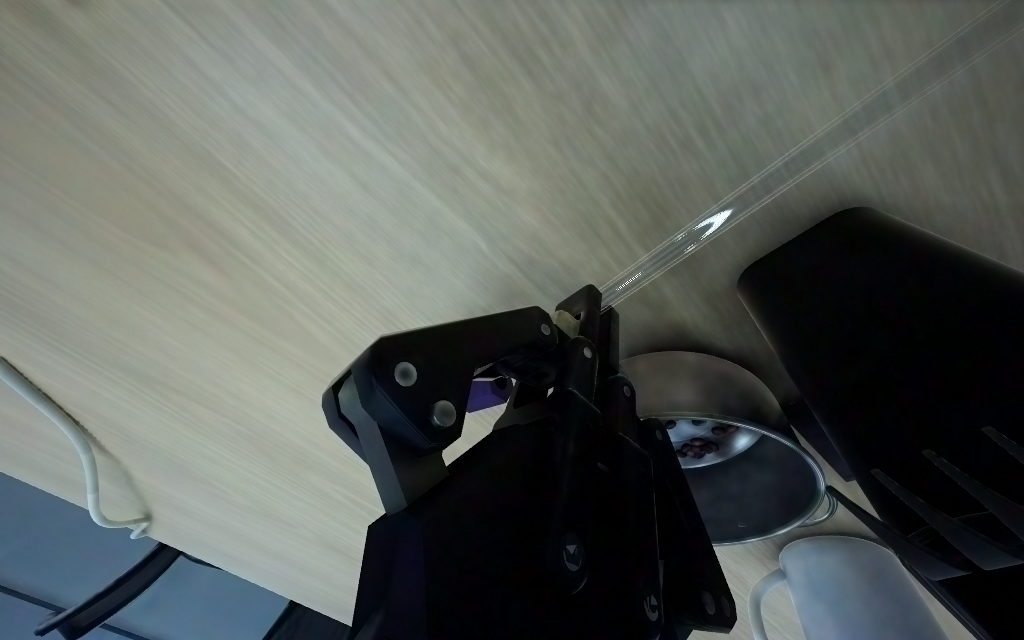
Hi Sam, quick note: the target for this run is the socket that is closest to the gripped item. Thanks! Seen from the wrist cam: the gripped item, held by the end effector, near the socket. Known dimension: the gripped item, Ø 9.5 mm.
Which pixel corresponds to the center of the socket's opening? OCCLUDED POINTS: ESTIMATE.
(500, 378)
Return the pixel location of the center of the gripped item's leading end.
(502, 370)
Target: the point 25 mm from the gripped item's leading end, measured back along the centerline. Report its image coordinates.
(537, 345)
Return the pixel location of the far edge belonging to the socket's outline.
(506, 376)
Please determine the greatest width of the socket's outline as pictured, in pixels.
23
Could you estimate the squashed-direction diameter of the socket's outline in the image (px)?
12
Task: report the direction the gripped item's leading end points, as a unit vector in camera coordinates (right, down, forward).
[-0.69, 0.54, 0.47]
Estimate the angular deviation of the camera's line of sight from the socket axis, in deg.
57
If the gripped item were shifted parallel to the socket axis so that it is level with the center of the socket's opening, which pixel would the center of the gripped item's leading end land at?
(499, 371)
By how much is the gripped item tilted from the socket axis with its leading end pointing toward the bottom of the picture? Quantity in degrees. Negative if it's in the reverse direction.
+14
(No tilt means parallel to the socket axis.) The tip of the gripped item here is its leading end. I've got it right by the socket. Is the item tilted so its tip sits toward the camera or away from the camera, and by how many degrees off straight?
Tip away from the camera, 4°
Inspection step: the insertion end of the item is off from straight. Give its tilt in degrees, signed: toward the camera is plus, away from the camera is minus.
-4°
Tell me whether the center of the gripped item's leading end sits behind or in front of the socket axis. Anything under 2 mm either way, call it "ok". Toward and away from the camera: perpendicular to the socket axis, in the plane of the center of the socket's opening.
ok
